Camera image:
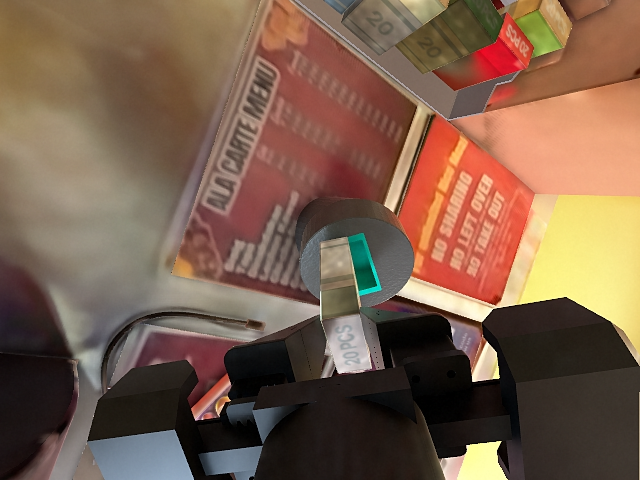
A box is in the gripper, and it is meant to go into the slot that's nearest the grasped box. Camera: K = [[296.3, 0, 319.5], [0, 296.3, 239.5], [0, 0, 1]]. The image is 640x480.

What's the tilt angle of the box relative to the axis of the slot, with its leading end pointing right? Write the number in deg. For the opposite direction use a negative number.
0
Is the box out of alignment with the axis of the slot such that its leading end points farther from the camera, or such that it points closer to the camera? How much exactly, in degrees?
0°
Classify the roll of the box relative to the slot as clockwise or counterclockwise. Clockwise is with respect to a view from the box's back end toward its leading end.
Clockwise
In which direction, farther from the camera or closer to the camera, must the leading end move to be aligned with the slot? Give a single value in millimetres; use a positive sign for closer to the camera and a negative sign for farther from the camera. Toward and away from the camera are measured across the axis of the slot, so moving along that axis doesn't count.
-14
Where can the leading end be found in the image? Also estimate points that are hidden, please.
(339, 264)
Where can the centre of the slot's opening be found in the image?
(356, 267)
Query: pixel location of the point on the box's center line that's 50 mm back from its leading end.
(343, 306)
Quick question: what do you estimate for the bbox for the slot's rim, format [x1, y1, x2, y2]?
[333, 239, 377, 292]
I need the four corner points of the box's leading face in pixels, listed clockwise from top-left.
(319, 241), (347, 236), (357, 285), (332, 290)
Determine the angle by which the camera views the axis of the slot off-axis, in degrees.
38°
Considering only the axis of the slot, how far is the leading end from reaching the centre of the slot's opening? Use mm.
11 mm
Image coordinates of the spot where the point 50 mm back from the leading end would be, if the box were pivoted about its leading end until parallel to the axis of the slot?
(343, 306)
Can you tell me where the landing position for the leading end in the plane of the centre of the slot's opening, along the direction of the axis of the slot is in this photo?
(338, 257)
